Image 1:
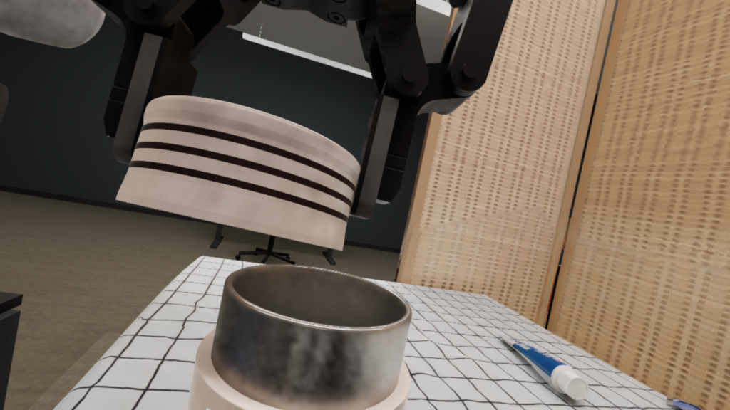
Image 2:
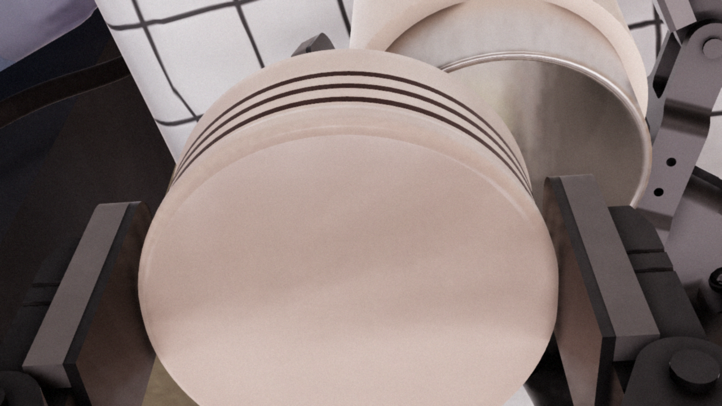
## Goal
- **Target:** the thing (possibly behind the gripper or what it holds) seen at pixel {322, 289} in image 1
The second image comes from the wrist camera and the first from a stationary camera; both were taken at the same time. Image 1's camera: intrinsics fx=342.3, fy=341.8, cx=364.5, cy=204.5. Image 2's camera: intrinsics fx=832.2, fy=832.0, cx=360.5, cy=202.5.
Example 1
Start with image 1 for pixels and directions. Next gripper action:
Swing the grasped part's rear end 3 degrees left and 9 degrees toward the camera, pivoting on its leading end. Move the grasped part 27.2 mm right and 6.4 mm toward the camera. Then push it straight on.
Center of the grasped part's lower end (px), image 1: (240, 227)
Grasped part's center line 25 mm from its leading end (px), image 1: (261, 149)
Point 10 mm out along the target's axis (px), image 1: (328, 257)
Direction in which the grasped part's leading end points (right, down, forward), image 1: [-0.22, 0.97, -0.14]
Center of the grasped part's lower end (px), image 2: (351, 218)
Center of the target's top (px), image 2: (502, 179)
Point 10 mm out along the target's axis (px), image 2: (507, 214)
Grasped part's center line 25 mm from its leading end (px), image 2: (348, 305)
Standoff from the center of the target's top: 13.2 mm
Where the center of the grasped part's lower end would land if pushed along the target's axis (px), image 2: (354, 172)
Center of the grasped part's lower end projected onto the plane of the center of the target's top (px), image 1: (232, 270)
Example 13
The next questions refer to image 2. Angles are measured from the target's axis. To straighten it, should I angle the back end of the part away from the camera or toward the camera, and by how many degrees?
Away from the camera, 10 degrees
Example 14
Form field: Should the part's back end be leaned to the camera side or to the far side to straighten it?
The back end should be leaned 10° to the far side.
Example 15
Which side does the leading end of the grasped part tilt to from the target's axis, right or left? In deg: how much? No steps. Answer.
Left, 2 degrees
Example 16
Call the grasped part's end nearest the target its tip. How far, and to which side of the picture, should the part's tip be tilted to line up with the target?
2° to the right
